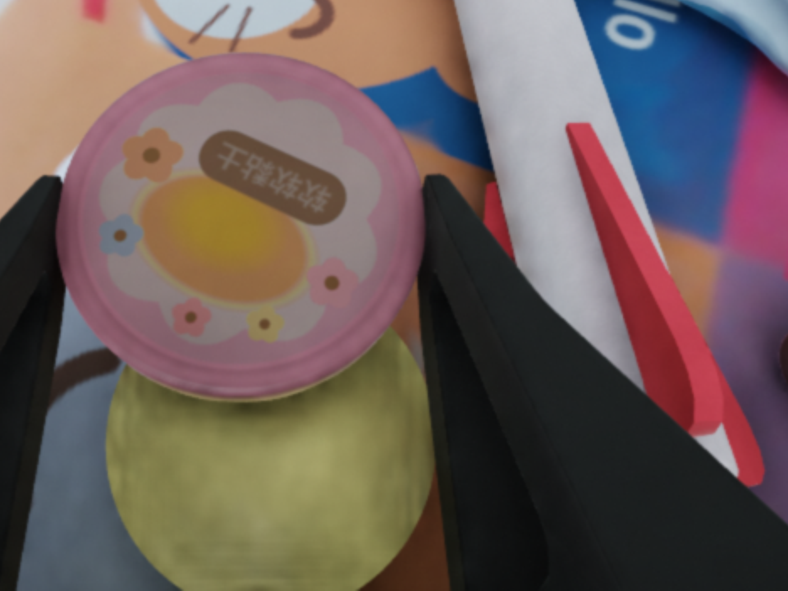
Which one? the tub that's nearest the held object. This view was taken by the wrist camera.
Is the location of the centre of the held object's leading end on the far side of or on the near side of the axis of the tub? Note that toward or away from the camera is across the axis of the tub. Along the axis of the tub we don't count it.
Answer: far side
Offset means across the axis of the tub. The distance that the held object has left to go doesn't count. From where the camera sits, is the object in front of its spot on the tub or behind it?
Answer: behind
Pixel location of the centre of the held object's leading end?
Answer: (242, 223)
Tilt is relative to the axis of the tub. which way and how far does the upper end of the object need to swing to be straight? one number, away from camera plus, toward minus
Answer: +7°
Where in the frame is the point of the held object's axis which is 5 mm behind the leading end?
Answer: (241, 211)
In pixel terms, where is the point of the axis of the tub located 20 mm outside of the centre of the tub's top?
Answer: (267, 380)
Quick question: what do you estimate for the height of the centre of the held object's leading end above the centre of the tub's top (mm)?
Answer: 14 mm
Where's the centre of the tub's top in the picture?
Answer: (270, 424)
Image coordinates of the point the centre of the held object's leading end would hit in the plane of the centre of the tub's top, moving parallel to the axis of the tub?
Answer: (246, 263)
